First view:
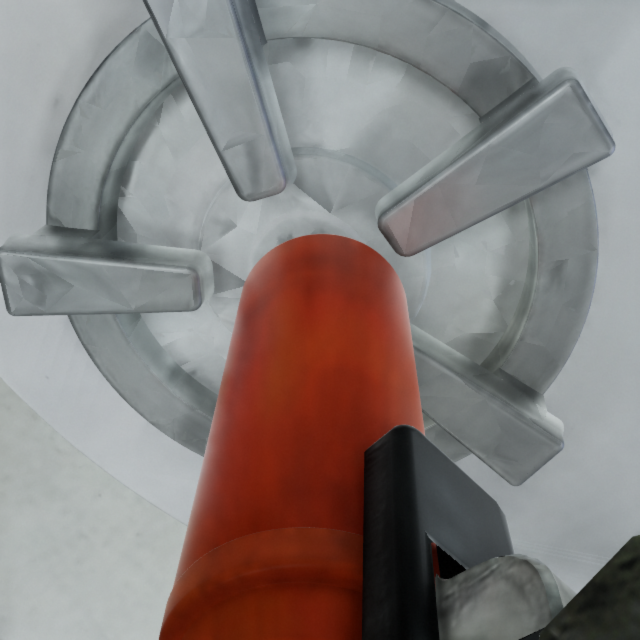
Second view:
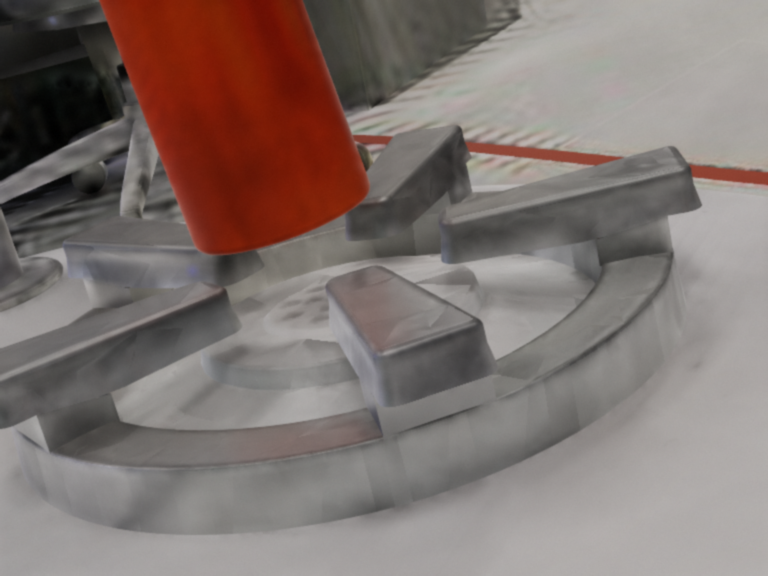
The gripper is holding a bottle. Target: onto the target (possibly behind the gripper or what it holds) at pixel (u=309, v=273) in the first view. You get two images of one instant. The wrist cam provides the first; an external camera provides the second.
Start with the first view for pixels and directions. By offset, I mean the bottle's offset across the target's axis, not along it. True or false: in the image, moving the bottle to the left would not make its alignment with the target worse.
True
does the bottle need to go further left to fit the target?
yes
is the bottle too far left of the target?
no
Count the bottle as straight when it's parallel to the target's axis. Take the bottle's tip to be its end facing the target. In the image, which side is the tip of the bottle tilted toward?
Left
